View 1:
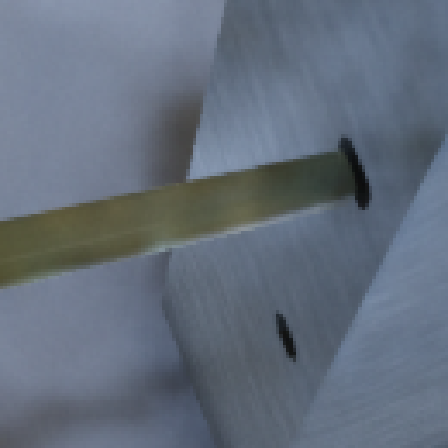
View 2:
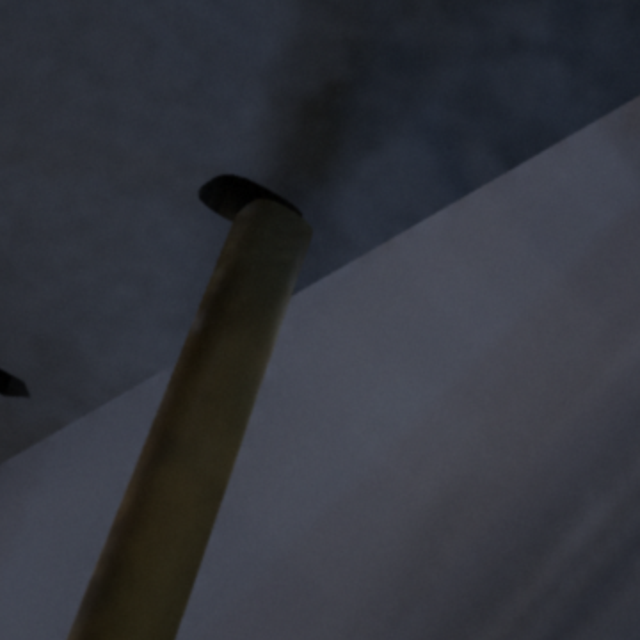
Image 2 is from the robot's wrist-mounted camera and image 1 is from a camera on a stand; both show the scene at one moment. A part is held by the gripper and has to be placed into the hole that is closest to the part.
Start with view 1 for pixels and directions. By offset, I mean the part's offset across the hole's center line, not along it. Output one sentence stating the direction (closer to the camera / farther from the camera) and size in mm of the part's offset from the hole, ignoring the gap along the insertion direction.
The part is 2.9 mm closer to the camera.

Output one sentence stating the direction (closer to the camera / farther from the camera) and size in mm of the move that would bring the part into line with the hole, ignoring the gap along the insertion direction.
Move it 2.9 mm farther from the camera.

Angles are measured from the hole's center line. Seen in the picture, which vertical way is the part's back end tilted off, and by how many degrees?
Up, 6°

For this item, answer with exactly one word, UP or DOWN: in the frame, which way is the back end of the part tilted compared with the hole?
UP

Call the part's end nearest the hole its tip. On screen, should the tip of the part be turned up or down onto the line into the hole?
up

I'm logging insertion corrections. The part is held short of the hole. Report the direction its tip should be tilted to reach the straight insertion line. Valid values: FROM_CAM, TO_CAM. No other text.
TO_CAM

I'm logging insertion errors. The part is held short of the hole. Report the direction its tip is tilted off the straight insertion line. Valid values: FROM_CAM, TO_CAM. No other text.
FROM_CAM
